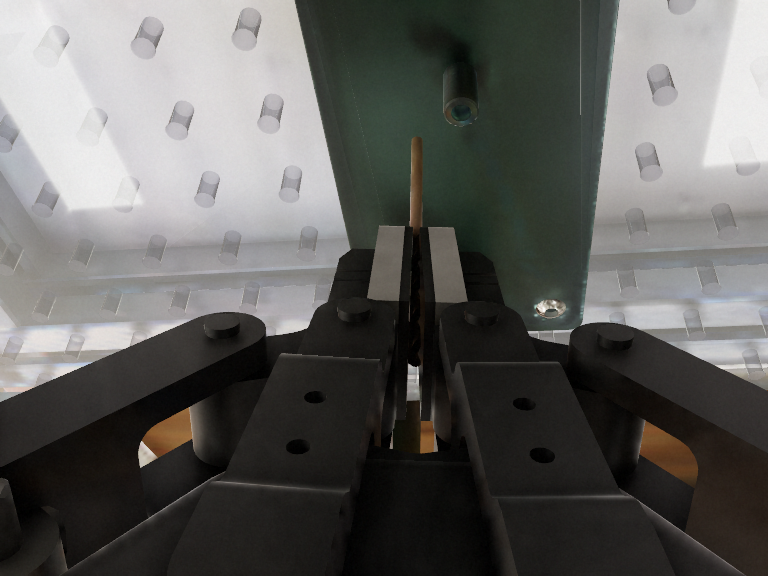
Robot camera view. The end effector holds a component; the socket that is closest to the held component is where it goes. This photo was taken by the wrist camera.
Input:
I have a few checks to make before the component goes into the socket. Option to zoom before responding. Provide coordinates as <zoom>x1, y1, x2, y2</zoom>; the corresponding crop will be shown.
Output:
<zoom>350, 50, 510, 210</zoom>
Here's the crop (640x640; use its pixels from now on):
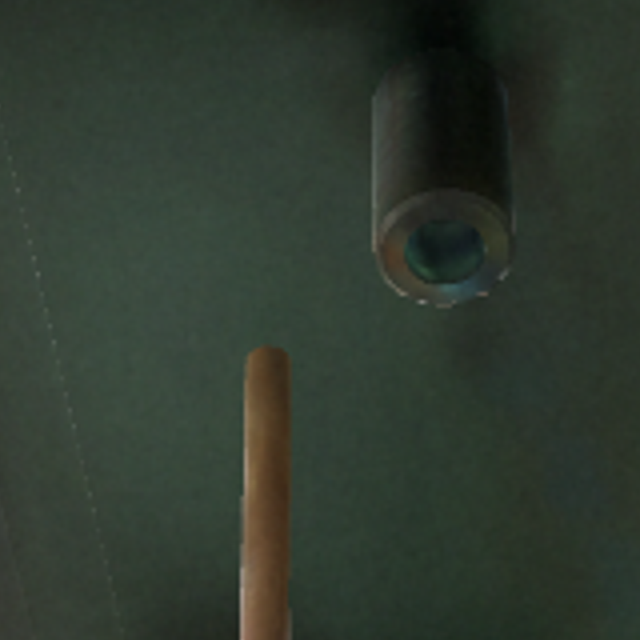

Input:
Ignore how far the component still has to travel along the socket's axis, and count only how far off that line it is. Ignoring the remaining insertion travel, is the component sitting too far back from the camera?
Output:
Yes.

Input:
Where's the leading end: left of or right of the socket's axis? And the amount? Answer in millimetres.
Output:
left, 10 mm

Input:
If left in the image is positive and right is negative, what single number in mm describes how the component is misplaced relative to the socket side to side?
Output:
+10 mm

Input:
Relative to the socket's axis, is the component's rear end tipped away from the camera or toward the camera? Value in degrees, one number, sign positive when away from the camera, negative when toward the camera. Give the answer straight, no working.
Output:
1
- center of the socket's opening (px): (445, 252)
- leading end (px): (268, 360)
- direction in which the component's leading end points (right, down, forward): [0.04, -0.77, 0.64]
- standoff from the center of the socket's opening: 8 mm
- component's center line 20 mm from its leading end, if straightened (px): (262, 610)
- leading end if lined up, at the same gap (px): (447, 337)
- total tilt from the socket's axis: 1°
